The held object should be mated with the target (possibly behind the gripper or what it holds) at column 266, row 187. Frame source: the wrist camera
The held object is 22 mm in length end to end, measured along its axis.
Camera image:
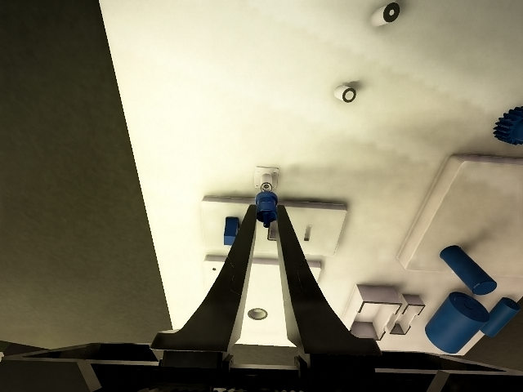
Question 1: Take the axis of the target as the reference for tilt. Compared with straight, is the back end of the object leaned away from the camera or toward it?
Away from the camera
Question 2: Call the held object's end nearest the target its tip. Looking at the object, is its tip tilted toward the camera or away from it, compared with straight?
toward
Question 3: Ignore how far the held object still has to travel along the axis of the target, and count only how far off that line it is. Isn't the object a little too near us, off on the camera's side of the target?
Yes
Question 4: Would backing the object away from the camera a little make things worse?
No
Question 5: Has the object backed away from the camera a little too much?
No
